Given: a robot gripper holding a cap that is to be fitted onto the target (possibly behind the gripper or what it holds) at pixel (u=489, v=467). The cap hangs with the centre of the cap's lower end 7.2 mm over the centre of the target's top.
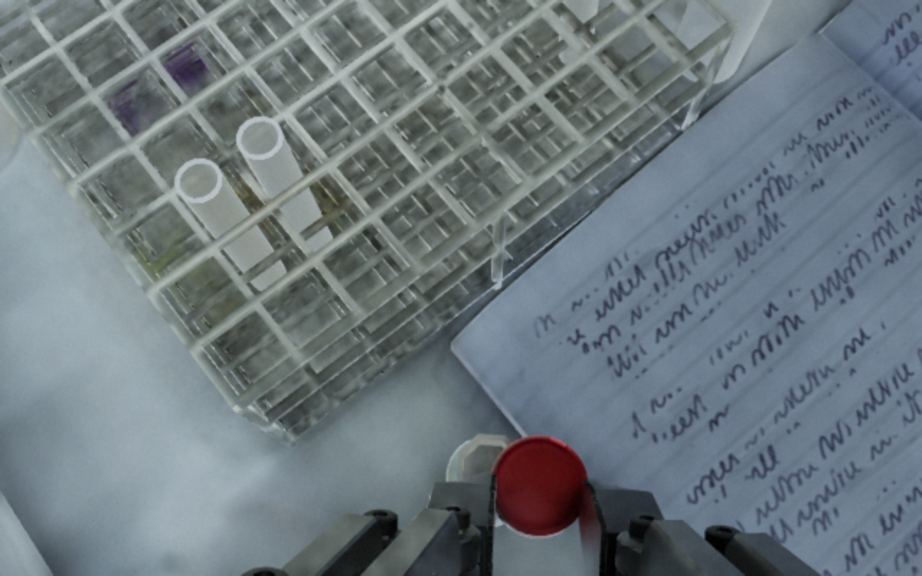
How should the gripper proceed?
Tilt the cap's tail end 2 deg right, pivoting on its leading end. Shift the cap 11 mm left and 6 mm toward the top of the picture. Then guide it straight on.
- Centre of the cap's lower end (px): (537, 490)
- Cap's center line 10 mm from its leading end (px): (538, 485)
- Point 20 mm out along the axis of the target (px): (491, 457)
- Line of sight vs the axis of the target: 7 deg
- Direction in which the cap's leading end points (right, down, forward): [0.05, 0.30, 0.95]
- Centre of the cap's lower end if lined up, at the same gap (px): (490, 463)
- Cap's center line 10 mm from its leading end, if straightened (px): (540, 486)
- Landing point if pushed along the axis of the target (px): (535, 492)
